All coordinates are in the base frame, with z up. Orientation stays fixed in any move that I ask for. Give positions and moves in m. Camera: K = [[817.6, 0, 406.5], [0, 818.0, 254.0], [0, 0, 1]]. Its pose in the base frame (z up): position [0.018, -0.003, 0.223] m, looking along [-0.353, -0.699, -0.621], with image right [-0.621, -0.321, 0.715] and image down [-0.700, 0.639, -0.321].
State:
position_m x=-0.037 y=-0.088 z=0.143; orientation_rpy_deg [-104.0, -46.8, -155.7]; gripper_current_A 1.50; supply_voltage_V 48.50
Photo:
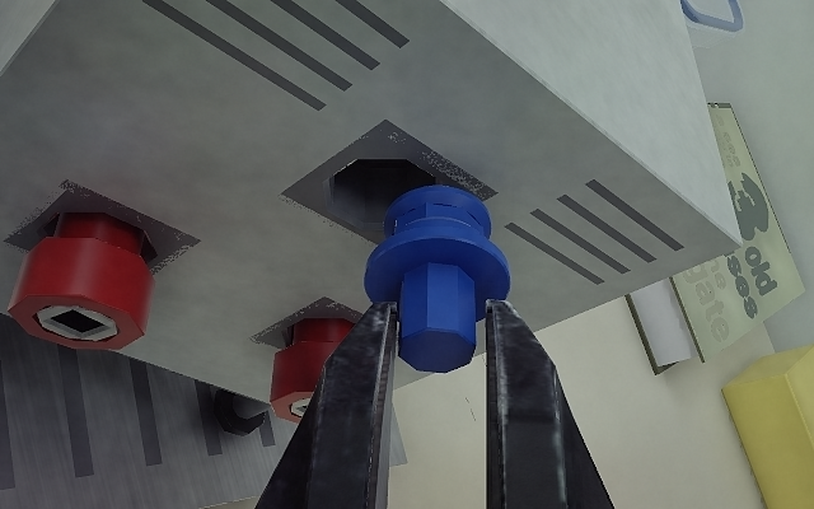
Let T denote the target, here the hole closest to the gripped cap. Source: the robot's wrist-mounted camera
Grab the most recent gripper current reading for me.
1.50 A
